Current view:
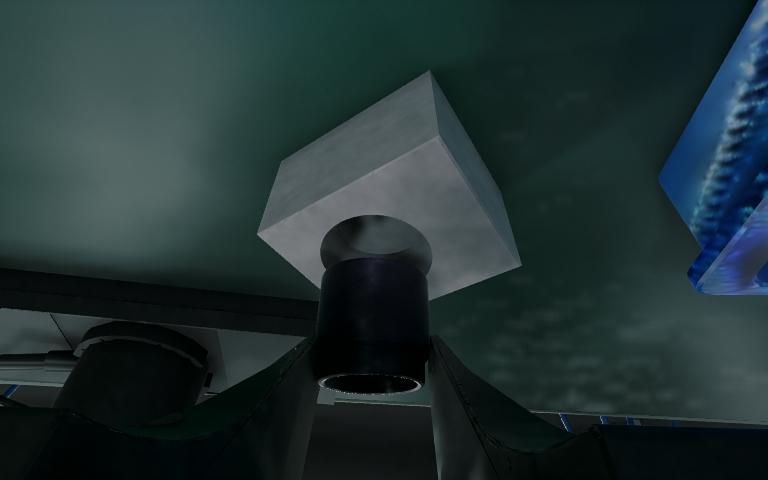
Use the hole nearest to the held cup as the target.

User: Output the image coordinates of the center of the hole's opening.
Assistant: x=376, y=258

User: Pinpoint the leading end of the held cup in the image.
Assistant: x=375, y=280

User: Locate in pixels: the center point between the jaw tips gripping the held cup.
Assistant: x=374, y=329

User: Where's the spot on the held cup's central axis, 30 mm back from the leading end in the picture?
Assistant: x=372, y=366

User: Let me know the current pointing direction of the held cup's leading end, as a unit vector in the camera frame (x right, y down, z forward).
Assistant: [0.02, -0.87, 0.50]

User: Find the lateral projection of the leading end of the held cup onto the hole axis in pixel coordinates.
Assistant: x=375, y=269

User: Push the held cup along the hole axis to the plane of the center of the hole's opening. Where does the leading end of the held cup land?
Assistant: x=375, y=269

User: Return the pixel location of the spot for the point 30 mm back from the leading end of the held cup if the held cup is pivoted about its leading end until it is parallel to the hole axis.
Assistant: x=372, y=355

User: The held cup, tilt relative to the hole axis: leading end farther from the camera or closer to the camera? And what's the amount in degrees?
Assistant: closer, 17°

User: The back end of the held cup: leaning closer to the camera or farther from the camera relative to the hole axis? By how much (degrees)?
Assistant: farther, 17°

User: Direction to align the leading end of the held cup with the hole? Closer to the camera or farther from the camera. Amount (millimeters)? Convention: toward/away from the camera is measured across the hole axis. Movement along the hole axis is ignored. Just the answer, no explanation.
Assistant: closer, 6 mm
